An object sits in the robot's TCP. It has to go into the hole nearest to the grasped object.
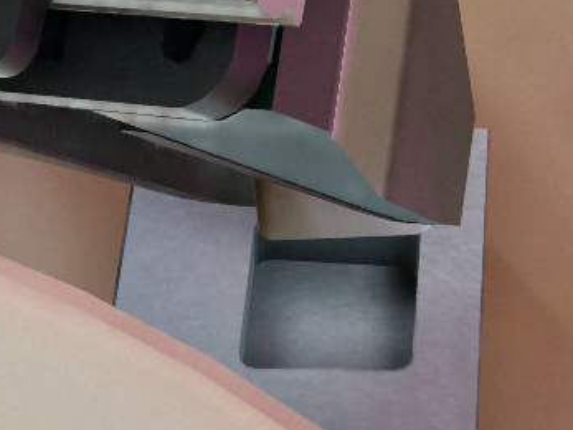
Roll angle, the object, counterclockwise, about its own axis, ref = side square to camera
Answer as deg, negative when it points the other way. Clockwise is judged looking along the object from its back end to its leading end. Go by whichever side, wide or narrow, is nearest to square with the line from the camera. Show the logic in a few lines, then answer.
Across its leading end, its midline runs from [265, 163] to [436, 167]
Square to the camera, that would run from [264, 169] to [435, 160]
So it's rolled about 6° clockwise
Answer: -6
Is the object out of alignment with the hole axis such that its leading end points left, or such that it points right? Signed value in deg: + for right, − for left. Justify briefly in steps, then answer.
Leading end at [350, 165]
10 mm back along its center line: [346, 106]
If it were straight, that would be at [353, 107]
The difference has a component of 6.5 px left
At about 9.05 px/mm, that's 6.5 / 9.05 = 0.7 mm
Its back end leans asin(0.7 / 10) = 4° that way, so its leading end points right
Answer: 4
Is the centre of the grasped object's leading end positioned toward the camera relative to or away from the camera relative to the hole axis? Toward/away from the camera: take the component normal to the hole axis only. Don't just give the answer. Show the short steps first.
Leading end at [350, 165], hole at [331, 293]
Gap along the axis ≈ 19.6 mm
Pushed straight in, it lands at [344, 269]
Its miss has a component of 24.3 px away from the camera
Scale that way ≈ 6.7 px/mm
Offset = 24.3 / 6.7 = 3.6 mm
Answer: away
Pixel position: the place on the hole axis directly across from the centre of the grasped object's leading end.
[335, 189]
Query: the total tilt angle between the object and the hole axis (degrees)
4
